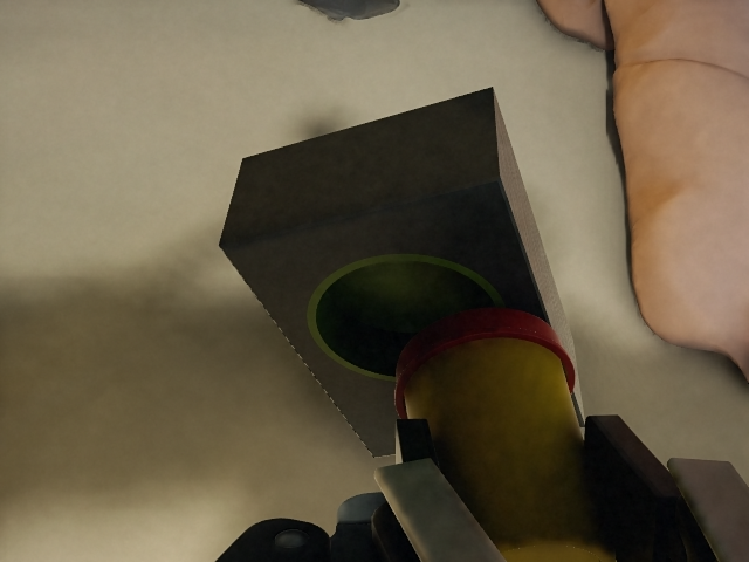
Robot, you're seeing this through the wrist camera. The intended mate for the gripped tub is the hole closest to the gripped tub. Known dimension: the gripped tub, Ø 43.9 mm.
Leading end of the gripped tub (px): [478, 364]
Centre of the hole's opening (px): [406, 324]
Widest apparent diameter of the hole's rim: 183 px
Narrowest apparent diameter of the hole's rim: 116 px
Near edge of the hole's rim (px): [403, 260]
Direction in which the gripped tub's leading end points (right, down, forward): [-0.08, -0.68, 0.73]
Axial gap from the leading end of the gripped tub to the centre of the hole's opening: 4.9 mm
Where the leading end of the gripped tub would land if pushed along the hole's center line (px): [477, 348]
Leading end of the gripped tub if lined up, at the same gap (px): [406, 339]
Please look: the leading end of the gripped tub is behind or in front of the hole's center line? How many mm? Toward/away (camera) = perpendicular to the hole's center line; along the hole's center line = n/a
Behind, 9.7 mm
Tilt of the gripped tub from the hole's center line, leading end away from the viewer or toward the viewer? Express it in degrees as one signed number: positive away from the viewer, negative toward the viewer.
+4
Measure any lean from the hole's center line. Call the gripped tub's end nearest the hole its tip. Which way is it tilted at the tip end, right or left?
left
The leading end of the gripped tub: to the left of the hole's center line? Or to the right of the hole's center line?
Right
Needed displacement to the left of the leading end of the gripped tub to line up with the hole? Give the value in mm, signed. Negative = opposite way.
+17.9
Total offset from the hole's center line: 20.3 mm
